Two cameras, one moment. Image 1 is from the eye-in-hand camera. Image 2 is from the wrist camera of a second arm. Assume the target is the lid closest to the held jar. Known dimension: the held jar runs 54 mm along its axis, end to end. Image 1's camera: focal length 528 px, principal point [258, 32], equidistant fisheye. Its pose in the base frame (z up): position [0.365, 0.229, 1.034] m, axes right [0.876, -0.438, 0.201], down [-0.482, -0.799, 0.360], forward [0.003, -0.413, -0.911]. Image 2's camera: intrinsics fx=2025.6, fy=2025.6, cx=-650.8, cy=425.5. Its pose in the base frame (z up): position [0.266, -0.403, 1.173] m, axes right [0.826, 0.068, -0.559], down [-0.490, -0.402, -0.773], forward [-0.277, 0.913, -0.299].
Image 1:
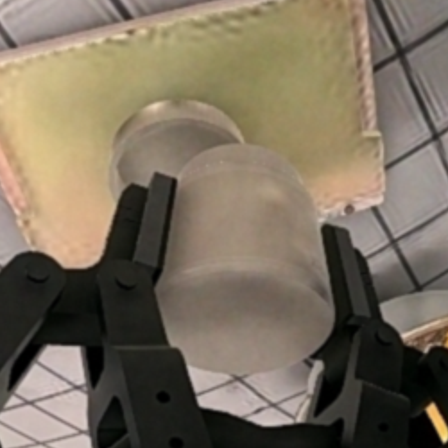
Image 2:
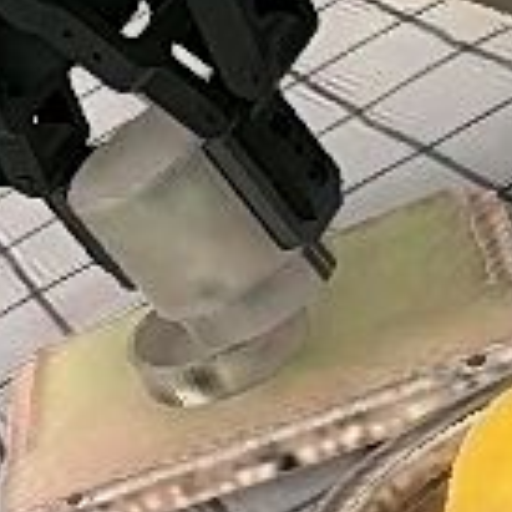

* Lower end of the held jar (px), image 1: [239, 196]
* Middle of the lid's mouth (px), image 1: [180, 180]
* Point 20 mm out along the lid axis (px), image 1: [186, 220]
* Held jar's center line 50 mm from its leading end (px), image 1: [239, 319]
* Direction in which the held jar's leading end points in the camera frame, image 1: [-0.03, -0.38, 0.93]
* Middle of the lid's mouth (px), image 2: [207, 318]
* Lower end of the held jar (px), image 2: [264, 293]
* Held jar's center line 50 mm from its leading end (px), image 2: [151, 155]
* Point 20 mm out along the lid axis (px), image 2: [176, 260]
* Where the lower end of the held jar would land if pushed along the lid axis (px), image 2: [272, 308]
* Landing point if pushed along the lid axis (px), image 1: [236, 186]

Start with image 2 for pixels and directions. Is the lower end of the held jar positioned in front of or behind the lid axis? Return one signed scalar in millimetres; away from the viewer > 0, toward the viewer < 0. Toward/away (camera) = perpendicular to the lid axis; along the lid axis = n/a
-11

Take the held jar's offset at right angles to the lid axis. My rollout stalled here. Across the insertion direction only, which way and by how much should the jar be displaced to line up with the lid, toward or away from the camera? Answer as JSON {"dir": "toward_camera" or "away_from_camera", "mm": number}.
{"dir": "away_from_camera", "mm": 11}

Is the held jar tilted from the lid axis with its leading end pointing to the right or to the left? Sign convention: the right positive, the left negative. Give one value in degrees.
10

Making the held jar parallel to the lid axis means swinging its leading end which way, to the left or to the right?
Left

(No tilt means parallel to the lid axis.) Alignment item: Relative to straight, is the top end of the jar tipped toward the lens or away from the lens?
The top end is tipped 3° away from the lens.

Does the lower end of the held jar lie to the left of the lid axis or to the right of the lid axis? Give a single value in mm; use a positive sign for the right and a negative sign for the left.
15

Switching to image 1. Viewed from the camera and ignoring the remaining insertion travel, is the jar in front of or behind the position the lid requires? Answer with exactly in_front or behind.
behind

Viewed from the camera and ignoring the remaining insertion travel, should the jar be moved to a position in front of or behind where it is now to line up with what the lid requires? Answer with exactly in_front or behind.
in_front
